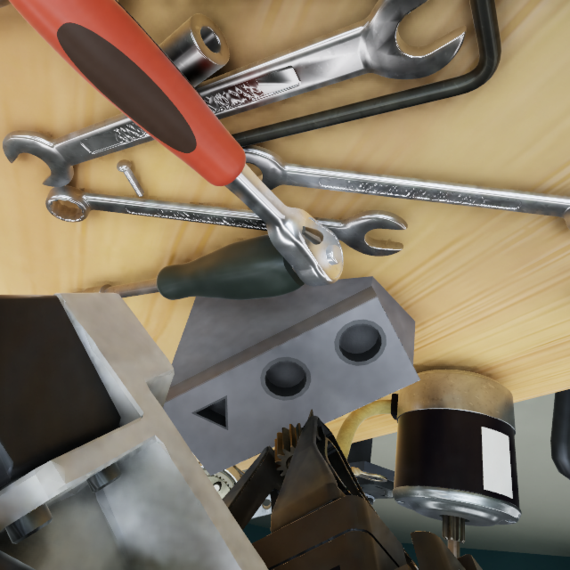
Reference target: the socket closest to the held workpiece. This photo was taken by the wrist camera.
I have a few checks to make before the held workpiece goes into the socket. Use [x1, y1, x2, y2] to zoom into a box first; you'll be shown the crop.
[210, 310, 370, 470]
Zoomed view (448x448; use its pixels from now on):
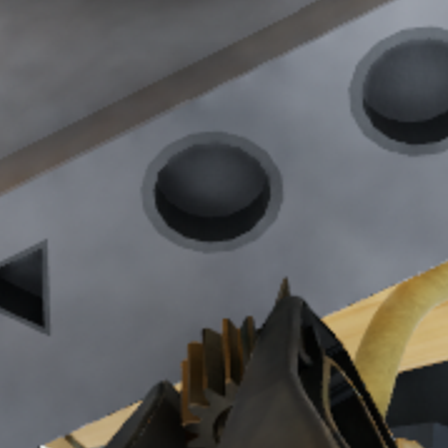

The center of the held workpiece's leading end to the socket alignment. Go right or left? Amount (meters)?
Left, 0.004 m

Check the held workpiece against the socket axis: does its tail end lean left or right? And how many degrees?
Right, 0.4°

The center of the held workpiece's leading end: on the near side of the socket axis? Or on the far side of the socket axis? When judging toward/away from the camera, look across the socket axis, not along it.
Far side

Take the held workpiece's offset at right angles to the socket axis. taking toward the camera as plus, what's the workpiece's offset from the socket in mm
-6 mm

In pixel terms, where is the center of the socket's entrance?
(212, 193)

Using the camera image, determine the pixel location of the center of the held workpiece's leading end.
(243, 364)

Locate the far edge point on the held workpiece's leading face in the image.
(245, 413)

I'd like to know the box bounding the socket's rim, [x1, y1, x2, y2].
[154, 142, 270, 242]

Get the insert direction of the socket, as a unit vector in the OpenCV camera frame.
[-0.02, -0.36, 0.93]

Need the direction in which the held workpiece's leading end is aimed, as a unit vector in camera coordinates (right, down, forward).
[-0.03, -0.38, 0.93]

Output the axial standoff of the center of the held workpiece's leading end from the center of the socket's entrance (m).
0.036 m
